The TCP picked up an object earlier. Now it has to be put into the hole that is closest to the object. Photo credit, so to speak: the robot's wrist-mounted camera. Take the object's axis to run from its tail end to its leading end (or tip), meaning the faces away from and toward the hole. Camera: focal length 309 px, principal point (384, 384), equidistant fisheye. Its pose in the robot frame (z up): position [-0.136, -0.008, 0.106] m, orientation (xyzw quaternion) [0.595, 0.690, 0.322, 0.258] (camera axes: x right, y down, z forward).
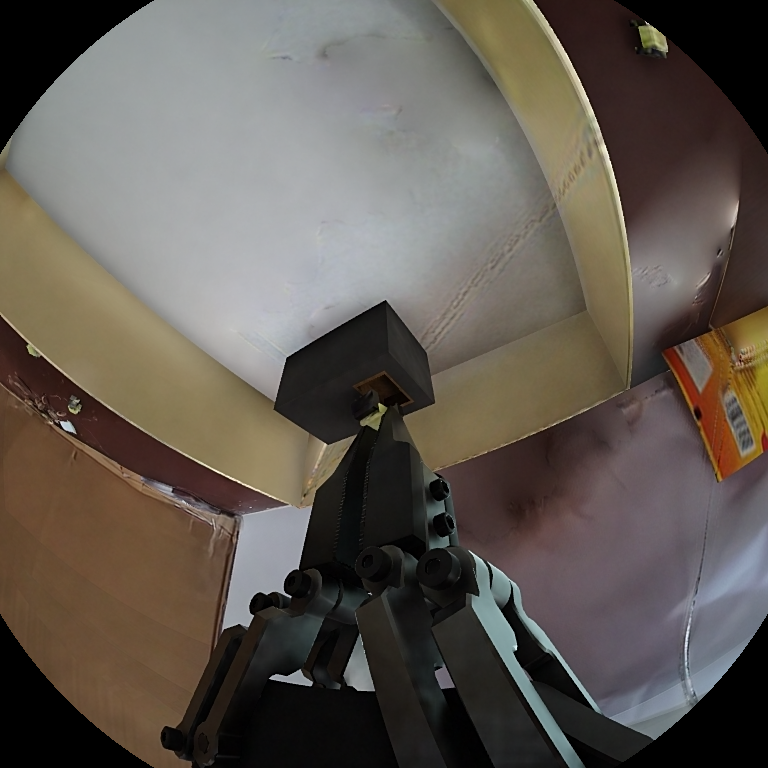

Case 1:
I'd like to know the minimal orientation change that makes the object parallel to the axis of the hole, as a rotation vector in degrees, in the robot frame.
[8, 0, 0]
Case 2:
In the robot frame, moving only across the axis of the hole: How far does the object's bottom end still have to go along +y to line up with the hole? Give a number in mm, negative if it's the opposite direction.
3
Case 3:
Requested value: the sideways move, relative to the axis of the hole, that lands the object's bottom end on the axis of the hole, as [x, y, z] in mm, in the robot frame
[-2.9, 2.6, 0.0]
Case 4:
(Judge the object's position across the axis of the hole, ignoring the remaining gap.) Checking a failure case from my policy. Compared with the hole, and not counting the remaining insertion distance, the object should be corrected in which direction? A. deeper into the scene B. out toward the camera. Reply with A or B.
B
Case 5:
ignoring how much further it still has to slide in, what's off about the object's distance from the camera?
it's too far
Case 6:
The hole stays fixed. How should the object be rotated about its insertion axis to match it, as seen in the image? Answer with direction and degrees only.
clockwise 8 degrees
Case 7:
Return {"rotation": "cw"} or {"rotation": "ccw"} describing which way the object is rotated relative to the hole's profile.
{"rotation": "ccw"}
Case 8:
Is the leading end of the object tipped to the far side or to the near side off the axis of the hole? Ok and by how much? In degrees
near side, 1°
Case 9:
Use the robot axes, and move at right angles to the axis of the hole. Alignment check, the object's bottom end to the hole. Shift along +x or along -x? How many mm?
-x, 3 mm
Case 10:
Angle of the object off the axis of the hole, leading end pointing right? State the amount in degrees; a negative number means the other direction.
-8
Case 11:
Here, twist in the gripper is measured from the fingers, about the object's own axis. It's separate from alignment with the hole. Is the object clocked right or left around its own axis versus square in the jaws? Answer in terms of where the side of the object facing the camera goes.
left
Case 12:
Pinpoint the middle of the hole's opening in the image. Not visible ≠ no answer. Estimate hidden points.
(384, 394)
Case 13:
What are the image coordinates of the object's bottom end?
(376, 401)
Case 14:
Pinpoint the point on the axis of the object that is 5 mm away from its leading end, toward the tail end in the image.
(378, 412)
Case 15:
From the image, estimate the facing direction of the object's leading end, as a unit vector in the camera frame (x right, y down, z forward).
[-0.16, -0.75, 0.64]
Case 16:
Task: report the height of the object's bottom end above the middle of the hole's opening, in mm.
1 mm
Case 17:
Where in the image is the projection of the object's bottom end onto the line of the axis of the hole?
(384, 397)
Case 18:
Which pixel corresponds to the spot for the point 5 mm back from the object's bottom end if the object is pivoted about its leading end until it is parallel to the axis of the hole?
(376, 412)
